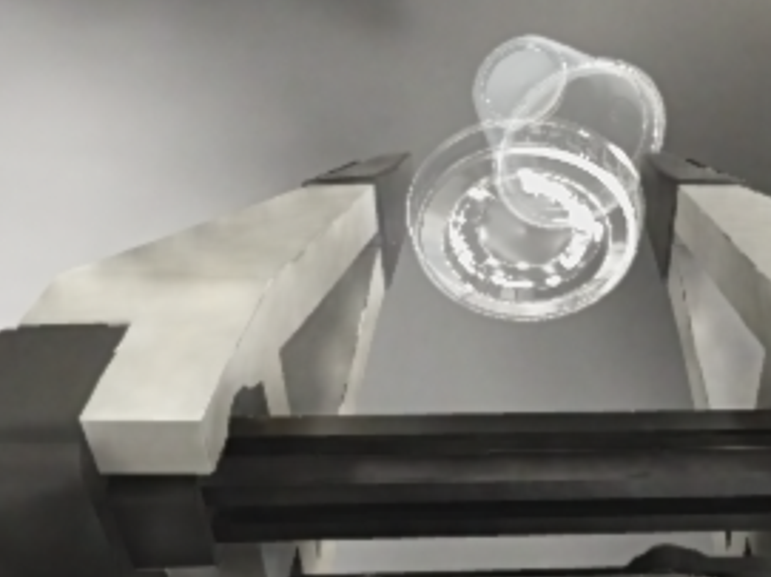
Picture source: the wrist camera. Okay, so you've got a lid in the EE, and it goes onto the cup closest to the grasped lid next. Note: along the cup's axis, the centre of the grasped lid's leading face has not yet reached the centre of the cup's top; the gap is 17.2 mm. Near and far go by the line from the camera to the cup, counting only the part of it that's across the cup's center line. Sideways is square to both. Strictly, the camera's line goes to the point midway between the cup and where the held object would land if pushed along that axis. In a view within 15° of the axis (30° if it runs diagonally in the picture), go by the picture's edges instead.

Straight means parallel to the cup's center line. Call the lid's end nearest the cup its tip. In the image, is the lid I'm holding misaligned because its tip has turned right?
Yes
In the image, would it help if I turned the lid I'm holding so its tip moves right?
No
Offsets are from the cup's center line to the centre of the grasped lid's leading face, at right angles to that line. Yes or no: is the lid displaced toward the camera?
Yes
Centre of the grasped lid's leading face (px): (527, 216)
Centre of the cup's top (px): (584, 149)
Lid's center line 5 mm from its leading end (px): (526, 232)
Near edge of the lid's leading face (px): (461, 129)
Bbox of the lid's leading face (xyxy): [408, 114, 644, 303]
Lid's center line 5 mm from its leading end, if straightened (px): (537, 230)
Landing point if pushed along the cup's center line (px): (494, 172)
